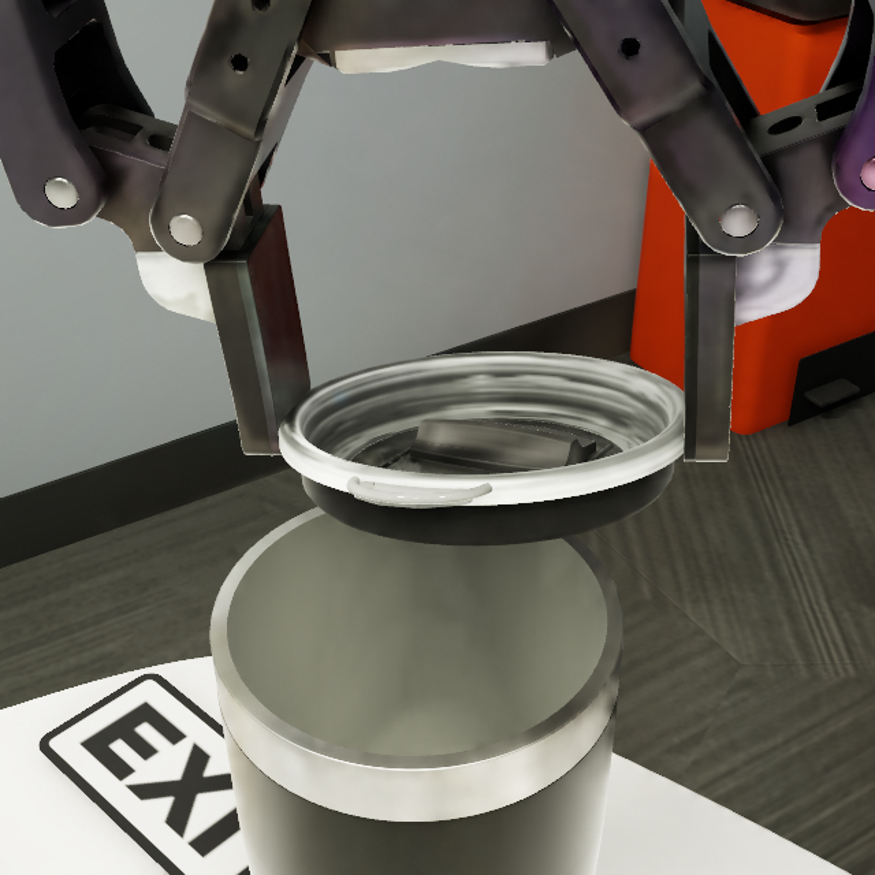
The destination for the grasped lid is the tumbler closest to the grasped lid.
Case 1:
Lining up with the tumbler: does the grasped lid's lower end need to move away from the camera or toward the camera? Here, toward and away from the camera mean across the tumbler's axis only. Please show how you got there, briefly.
Bottom at (487, 472), tumbler at (417, 610)
Gap along the axis ≈ 17.9 mm
Pushed straight in, it lands at (486, 551)
Its miss has a component of 58.1 px away from the camera
Scale that way ≈ 3.73 px/mm
Offset = 58.1 / 3.73 = 15.6 mm
So: toward
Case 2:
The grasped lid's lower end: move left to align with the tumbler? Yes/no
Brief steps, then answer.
Bottom at (487, 472), tumbler at (417, 610)
Gap along the axis ≈ 17.9 mm
Pushed straight in, it lands at (486, 551)
Its miss has a component of 69.0 px right
Scale that way ≈ 5.64 px/mm
Offset = 69.0 / 5.64 = 12.2 mm
So: yes
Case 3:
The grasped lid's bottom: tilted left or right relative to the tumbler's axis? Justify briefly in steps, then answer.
Bottom at (487, 472)
10 mm back along its center line: (485, 418)
If it were straight, that would be at (487, 425)
The difference has a component of 2.2 px left
At about 5.85 px/mm, that's 2.2 / 5.85 = 0.4 mm
Its top leans asin(0.4 / 10) = 2° that way, so its bottom points right
So: right
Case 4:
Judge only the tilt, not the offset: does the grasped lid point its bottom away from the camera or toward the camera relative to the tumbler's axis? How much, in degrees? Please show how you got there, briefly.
If it were straight, the grasped lid would be seen about 54° from end-on
It's seen about 69° from end-on
Its top leans 69 - 54 = 15° away from the camera, so its bottom points toward the camera
So: toward, 15°
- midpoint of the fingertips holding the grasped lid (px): (488, 459)
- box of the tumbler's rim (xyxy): [226, 495, 606, 756]
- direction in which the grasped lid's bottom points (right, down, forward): [0.05, 0.94, 0.33]
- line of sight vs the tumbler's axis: 48°
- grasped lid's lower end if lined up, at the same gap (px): (415, 529)
